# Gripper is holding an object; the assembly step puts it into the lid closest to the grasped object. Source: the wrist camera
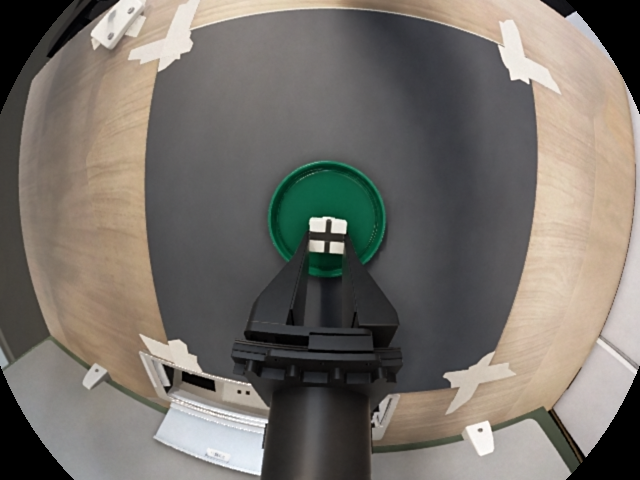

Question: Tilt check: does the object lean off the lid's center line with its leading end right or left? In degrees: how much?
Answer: Left, 2 degrees
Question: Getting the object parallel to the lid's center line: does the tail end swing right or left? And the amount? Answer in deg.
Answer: Left, 2 degrees
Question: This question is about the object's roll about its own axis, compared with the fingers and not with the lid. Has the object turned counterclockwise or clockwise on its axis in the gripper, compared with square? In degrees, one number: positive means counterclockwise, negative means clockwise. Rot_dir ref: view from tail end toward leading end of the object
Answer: -2
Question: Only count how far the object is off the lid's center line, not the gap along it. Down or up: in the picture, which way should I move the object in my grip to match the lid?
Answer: up
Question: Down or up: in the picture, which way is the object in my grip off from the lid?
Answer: down
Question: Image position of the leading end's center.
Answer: x=325, y=233
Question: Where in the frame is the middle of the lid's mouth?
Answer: x=326, y=221
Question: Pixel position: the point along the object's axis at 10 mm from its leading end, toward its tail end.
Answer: x=325, y=236
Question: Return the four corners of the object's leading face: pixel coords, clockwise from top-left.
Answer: x=311, y=217, x=342, y=219, x=339, y=249, x=309, y=246
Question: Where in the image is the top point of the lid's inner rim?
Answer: x=326, y=163
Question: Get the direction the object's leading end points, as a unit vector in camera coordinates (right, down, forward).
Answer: [0.04, -0.22, 0.97]
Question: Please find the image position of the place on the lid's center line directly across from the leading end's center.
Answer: x=325, y=222
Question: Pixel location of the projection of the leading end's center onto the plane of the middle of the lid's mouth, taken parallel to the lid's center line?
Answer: x=326, y=231
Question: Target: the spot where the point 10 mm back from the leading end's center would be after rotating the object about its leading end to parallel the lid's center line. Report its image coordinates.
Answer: x=325, y=236
